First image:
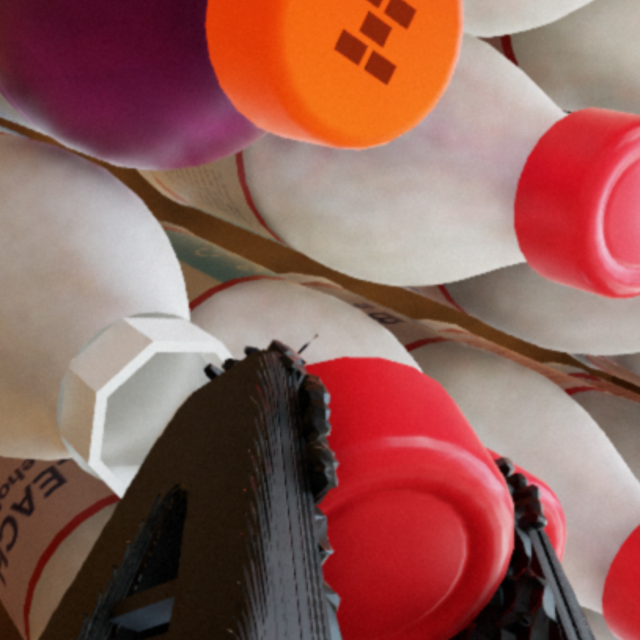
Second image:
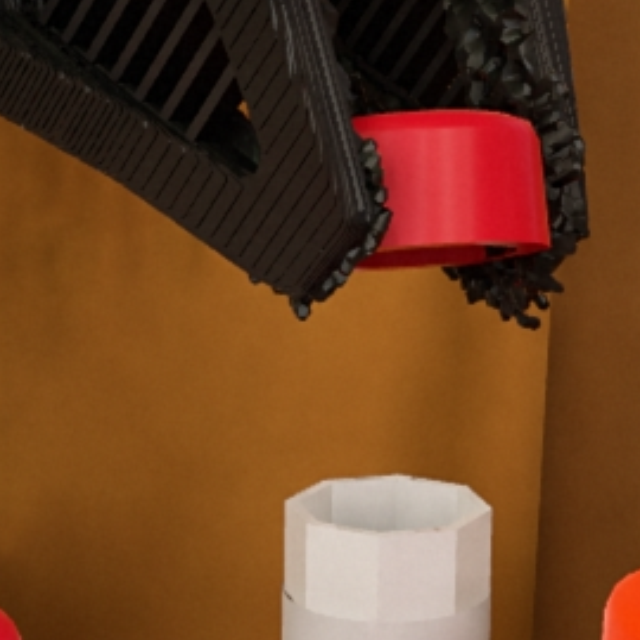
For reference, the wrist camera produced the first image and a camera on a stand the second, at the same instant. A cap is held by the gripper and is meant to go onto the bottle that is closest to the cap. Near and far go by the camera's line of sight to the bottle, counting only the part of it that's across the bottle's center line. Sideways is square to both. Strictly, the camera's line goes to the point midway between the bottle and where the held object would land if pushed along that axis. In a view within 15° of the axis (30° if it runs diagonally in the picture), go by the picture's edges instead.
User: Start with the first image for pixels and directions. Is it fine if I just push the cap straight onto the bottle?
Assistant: No. Swing the cap's back end 18° up in the image and 3° farther from the camera, pivoting on its leading end. Move the cap 6 mm down in the image. Then guide it straight on.
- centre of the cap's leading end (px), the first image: x=336, y=479
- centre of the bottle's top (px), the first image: x=176, y=426
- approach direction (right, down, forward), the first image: [-0.49, -0.29, 0.82]
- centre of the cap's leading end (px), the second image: x=421, y=257
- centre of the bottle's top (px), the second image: x=389, y=504
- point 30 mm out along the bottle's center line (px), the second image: x=394, y=255
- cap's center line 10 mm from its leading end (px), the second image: x=414, y=169
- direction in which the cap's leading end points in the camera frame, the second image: [0.08, 1.00, -0.05]
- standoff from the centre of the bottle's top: 31 mm
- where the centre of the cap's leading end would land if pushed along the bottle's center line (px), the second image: x=415, y=519
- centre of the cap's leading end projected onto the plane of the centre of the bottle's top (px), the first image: x=207, y=386

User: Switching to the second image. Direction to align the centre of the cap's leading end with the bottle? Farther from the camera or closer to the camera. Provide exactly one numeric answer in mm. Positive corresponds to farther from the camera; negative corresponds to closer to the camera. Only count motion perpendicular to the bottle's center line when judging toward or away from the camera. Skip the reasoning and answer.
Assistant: 6

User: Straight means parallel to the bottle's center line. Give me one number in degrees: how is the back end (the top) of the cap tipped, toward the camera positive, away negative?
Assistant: -18°
